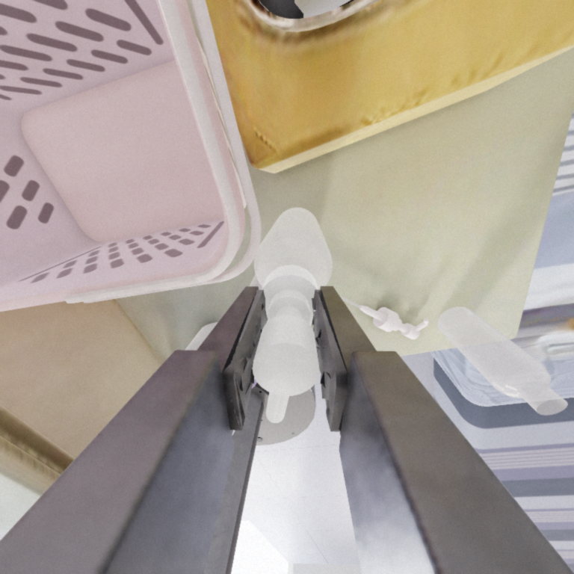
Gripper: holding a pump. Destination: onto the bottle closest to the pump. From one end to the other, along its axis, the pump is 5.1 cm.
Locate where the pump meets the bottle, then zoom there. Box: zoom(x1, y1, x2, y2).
zoom(190, 200, 420, 430)
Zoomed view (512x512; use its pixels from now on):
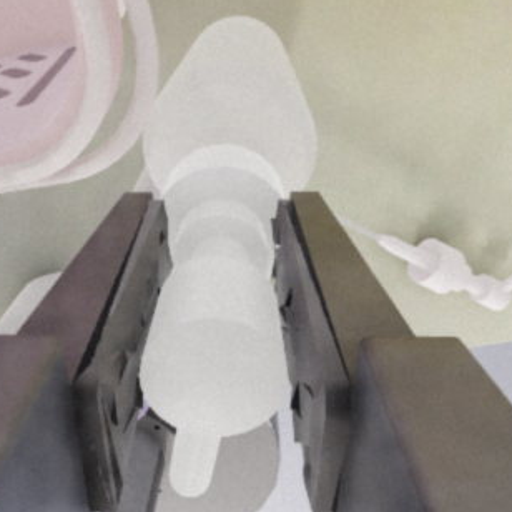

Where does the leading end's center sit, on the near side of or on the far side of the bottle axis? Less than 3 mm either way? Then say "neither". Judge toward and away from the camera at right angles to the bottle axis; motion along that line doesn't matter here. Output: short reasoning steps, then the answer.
Leading end at (224, 202), bottle at (226, 169)
Gap along the axis ≈ 15.5 mm
Pushed straight on, it lands at (227, 171)
Its miss has a component of 1.7 px to the far side
Scale that way ≈ 3.86 px/mm
Offset = 1.7 / 3.86 = 0.4 mm
So: neither

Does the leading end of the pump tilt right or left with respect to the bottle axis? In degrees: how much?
Left, 1 degree

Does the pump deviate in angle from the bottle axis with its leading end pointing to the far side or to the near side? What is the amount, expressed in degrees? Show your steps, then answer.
If it were straight, the pump would be seen about 28° from end-on
It's seen about 24° from end-on
Its rear end leans 28 - 24 = 4° to the near side, so its leading end points to the far side
So: Far side, 4 degrees

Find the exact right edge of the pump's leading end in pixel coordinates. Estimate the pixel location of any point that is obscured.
(284, 208)

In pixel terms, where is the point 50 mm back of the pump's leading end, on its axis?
(209, 390)

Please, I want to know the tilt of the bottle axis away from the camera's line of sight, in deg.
24 degrees

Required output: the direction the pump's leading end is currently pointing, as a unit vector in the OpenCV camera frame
[0.05, -0.38, 0.92]
